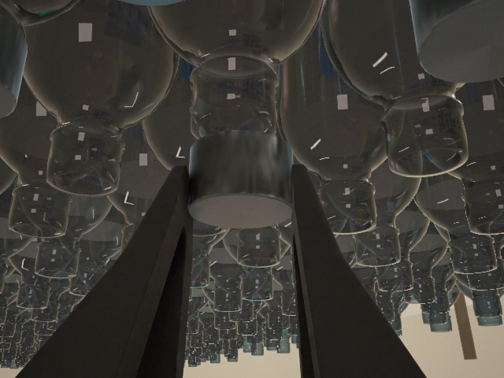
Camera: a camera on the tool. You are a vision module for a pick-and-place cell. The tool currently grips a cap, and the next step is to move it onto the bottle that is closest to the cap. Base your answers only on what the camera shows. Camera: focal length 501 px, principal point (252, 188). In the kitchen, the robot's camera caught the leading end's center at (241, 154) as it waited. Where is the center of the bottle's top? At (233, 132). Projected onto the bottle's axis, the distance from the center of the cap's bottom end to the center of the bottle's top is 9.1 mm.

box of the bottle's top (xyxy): [191, 110, 275, 151]
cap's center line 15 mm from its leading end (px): (241, 206)
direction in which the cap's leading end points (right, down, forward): [0.00, -0.93, 0.37]
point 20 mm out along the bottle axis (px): (232, 197)
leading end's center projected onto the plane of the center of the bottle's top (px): (241, 124)
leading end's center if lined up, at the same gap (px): (233, 161)

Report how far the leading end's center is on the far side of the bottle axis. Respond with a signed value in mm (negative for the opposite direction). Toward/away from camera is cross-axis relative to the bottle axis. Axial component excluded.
-4

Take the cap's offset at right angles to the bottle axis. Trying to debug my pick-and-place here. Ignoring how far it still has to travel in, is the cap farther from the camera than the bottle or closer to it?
Closer

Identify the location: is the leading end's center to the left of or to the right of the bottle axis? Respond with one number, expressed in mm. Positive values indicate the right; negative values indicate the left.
2

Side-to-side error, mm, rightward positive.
2 mm
